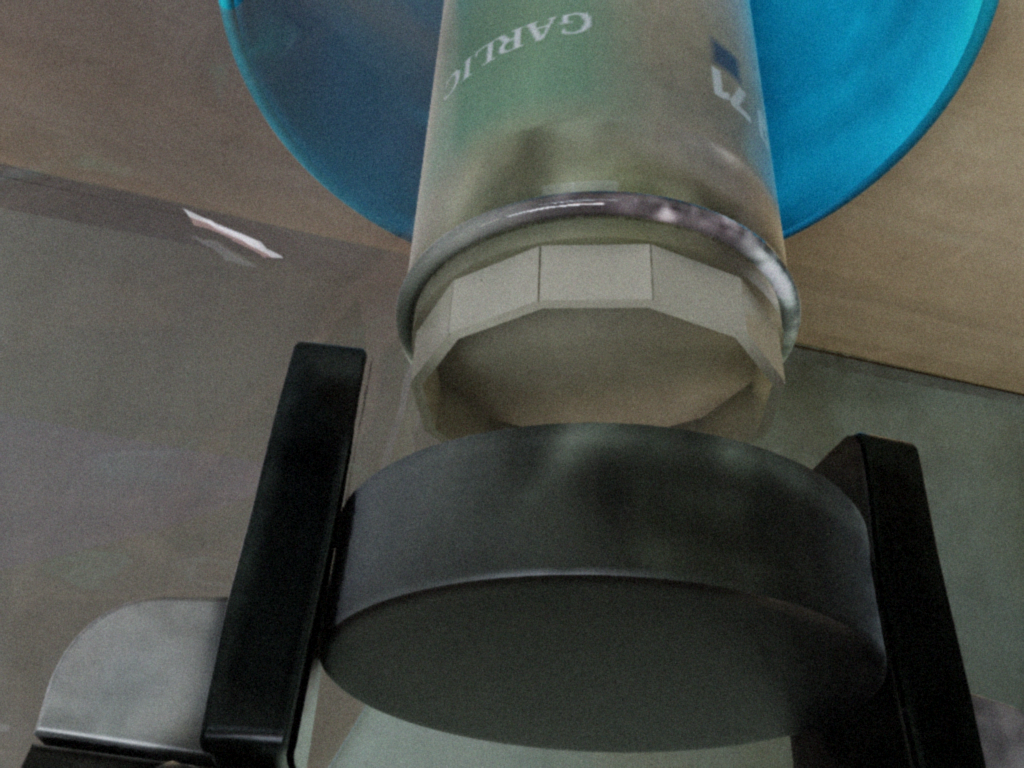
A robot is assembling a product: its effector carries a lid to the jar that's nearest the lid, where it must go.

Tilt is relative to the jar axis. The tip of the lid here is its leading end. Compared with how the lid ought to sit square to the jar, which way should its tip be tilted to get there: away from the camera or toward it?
Toward it
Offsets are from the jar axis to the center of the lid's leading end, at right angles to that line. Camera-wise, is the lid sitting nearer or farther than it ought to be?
nearer
